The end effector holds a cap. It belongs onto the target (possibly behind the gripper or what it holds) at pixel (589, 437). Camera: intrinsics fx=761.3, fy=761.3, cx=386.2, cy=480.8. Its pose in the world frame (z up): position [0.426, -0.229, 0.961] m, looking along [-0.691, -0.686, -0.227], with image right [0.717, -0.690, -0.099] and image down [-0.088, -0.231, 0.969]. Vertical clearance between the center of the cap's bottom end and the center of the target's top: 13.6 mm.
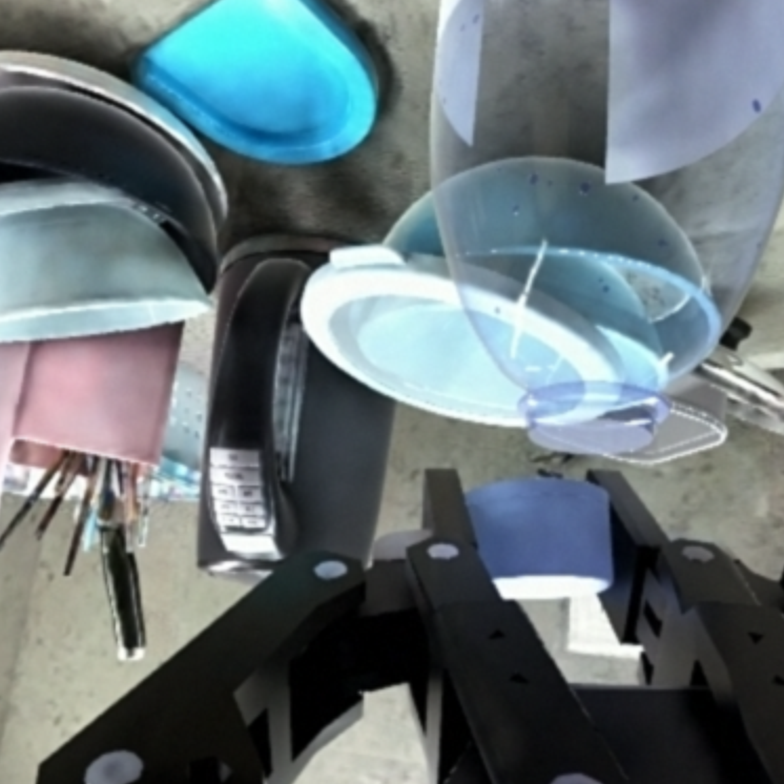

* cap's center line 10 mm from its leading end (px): [535, 546]
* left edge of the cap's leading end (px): [459, 502]
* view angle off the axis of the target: 73 degrees
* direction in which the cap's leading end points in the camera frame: [0.00, -0.96, 0.29]
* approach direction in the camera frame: [0.10, -0.97, 0.23]
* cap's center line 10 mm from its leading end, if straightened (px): [529, 547]
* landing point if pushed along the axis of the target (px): [536, 436]
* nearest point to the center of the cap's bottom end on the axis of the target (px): [586, 502]

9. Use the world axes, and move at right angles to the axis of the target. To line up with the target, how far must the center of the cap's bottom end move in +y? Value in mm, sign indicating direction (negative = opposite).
-5.8

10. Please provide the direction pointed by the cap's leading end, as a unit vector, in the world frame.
[-0.12, 0.02, -0.99]

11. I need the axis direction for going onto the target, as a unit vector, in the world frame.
[0.00, 0.00, -1.00]

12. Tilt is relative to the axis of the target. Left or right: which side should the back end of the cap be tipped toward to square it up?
Left

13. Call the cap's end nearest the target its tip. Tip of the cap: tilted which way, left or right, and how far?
6° to the left

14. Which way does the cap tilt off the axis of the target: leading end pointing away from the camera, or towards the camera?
away

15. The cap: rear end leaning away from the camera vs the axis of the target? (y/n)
no

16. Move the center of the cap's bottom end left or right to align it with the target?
right

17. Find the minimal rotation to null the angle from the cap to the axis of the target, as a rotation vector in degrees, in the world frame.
[-1, -7, 0]
